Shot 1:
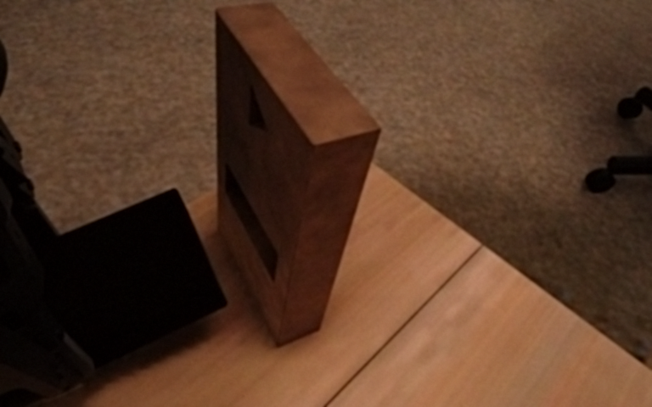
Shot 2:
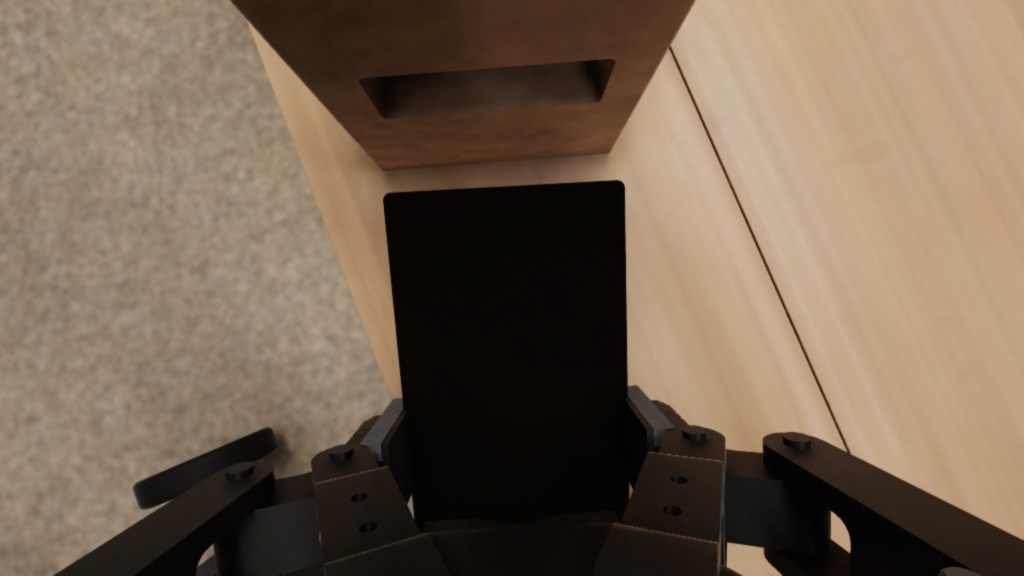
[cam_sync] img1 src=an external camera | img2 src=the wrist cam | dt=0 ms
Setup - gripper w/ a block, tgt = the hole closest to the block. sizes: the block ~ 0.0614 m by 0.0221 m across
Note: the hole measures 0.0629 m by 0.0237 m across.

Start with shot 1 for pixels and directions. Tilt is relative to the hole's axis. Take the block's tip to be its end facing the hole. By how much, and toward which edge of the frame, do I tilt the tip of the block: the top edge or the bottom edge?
7.1° toward the bottom edge
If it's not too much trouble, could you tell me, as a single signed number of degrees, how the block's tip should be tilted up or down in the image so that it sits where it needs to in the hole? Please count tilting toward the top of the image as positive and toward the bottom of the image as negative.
-7.1°
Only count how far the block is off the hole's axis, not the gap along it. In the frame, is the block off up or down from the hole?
down
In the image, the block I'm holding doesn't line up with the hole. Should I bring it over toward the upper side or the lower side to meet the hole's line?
upper
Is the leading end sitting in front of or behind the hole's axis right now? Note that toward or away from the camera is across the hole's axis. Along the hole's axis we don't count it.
behind
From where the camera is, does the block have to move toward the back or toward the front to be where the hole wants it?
front
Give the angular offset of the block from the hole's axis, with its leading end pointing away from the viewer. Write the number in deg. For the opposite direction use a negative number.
-11.9
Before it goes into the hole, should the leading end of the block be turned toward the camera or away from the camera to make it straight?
away
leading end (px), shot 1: [201, 244]
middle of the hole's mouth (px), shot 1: [249, 220]
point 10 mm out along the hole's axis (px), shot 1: [229, 226]
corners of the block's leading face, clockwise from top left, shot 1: [175, 185], [188, 210], [229, 306], [218, 285]
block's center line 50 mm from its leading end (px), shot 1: [97, 290]
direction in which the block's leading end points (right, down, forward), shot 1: [0.89, -0.40, 0.22]
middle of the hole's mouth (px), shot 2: [489, 91]
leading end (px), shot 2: [503, 187]
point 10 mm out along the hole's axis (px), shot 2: [492, 128]
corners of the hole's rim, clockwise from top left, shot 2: [356, 78], [617, 58], [600, 102], [383, 119]
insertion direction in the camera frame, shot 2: [-0.08, -0.99, 0.07]
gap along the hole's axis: 24.7 mm
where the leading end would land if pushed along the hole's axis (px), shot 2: [496, 99]
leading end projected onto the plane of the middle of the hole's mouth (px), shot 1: [250, 228]
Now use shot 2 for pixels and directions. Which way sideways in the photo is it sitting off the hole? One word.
right
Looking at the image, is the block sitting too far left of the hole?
No
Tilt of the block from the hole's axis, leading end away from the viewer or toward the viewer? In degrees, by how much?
toward, 13.8°
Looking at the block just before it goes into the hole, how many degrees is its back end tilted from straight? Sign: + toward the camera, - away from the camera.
-13.8°
